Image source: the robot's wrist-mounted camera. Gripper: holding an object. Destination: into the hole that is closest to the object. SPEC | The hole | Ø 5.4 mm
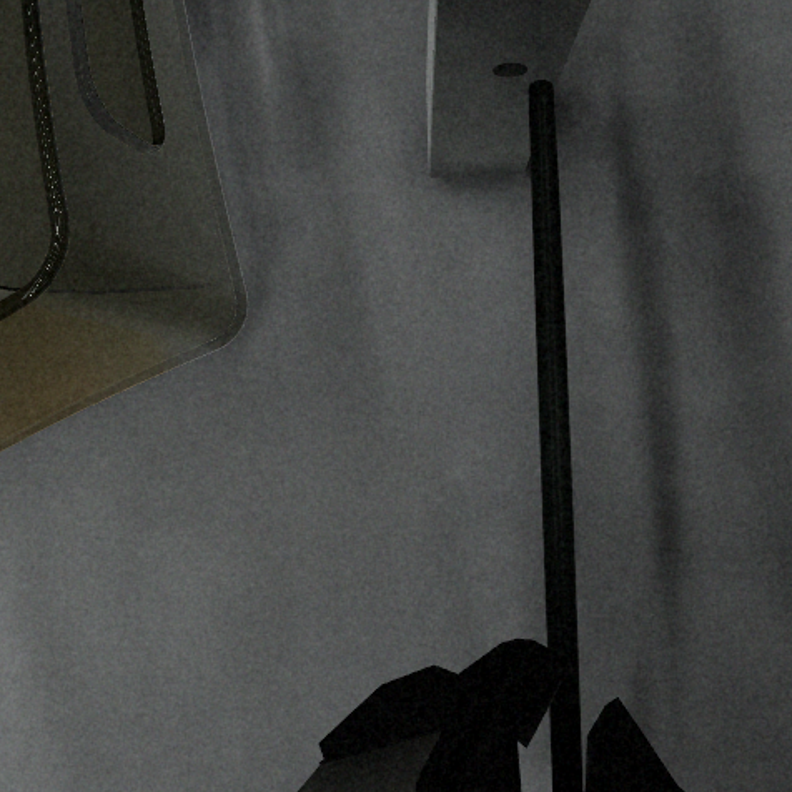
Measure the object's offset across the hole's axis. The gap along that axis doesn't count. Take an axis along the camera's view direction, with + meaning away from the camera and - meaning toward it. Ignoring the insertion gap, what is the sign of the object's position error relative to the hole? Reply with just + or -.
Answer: -
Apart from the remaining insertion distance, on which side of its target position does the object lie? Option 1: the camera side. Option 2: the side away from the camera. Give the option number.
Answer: 1
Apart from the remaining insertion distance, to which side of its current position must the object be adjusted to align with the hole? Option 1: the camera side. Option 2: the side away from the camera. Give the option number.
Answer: 2
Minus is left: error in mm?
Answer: 4.5 mm
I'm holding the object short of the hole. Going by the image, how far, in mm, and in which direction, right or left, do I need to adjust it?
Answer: 4.5 mm, left
